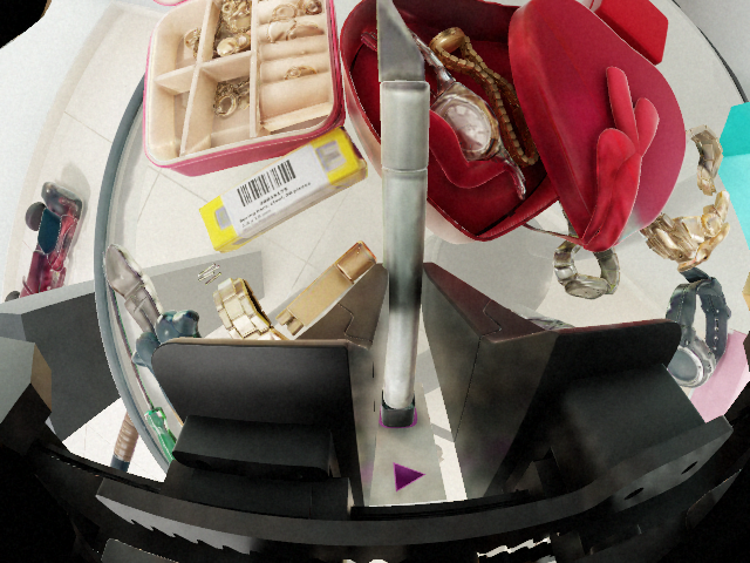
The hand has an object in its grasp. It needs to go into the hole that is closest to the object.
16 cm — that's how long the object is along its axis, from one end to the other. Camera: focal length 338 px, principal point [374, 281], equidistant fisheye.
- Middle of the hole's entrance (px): [397, 414]
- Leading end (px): [397, 416]
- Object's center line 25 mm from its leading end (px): [398, 381]
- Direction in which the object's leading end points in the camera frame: [0.02, 0.85, 0.53]
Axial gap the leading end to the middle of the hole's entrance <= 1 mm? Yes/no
Yes
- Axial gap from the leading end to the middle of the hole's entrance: 0.9 mm
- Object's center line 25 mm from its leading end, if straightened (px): [399, 376]
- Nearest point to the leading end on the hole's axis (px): [397, 413]
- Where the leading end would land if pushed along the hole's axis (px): [397, 417]
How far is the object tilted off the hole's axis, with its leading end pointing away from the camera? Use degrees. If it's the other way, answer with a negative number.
6
